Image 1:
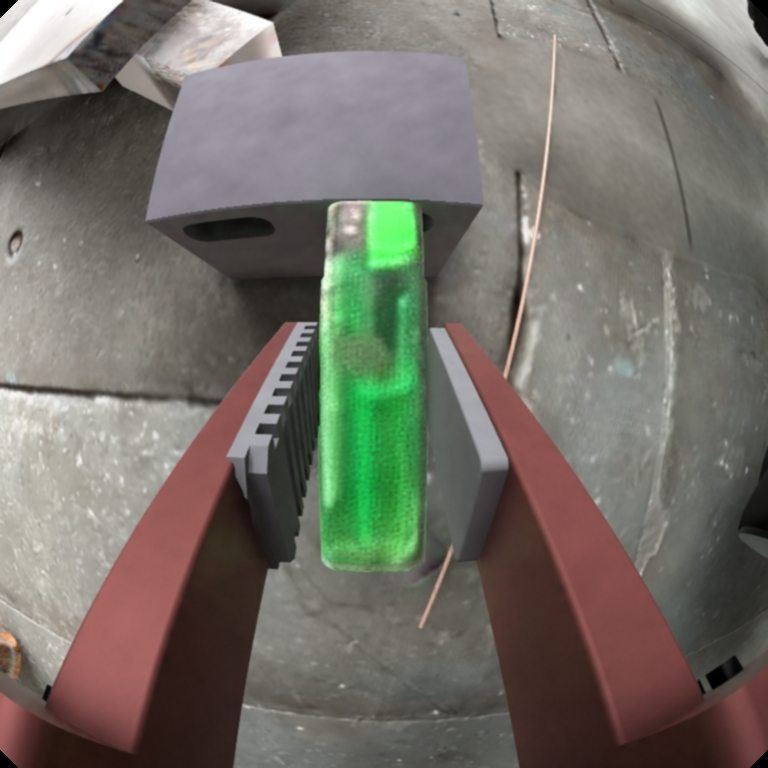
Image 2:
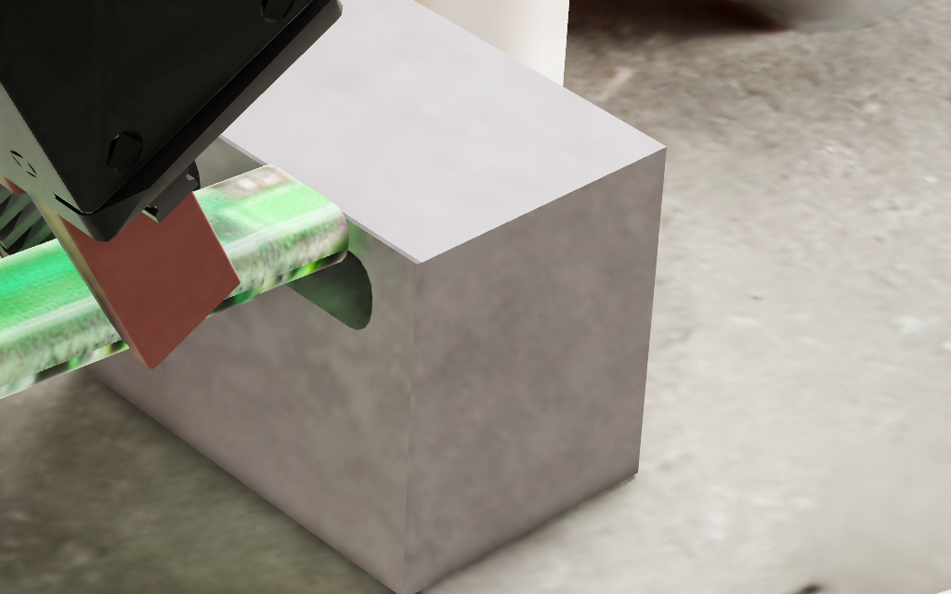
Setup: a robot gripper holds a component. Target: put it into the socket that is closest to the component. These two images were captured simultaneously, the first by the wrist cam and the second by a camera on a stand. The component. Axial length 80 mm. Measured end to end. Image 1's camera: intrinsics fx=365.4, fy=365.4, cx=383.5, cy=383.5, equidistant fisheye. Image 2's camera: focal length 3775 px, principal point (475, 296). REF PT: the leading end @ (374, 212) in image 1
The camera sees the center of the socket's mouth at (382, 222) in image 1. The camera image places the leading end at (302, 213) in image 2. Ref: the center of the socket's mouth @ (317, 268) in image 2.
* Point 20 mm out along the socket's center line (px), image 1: (382, 296)
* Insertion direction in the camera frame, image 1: [0.00, -1.00, -0.03]
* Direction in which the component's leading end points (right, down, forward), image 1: [0.00, -1.00, 0.04]
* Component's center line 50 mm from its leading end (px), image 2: (48, 309)
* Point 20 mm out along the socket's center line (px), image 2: (219, 313)
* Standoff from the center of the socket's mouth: 1.5 mm
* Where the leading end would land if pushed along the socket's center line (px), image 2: (309, 210)
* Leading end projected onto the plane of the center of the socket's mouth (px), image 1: (374, 206)
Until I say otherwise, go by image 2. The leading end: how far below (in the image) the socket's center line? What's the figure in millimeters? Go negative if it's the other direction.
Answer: -8.8
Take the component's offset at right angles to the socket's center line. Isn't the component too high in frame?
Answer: Yes
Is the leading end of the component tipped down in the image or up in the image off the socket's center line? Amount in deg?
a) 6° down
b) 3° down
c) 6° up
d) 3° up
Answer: b
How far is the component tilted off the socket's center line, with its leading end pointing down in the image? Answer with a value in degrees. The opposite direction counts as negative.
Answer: 3
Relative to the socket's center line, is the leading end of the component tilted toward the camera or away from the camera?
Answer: Away
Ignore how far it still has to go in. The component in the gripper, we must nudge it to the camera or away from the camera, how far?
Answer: Away from the camera, 4.9 mm.
